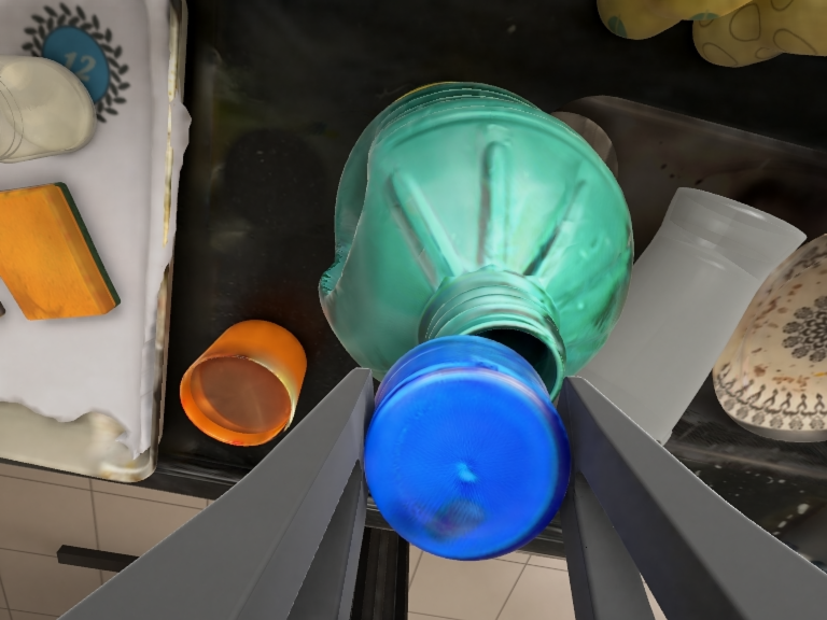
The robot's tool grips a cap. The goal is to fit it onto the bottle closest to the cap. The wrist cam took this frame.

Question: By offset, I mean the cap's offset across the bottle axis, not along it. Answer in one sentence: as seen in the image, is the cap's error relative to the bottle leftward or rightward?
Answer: Its error is leftward.
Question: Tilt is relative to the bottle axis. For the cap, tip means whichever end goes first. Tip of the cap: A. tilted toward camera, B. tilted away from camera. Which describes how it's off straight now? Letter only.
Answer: B
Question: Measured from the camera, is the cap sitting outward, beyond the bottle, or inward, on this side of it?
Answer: Outward
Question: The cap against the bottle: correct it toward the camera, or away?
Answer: toward the camera
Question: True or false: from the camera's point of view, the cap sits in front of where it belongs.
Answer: False
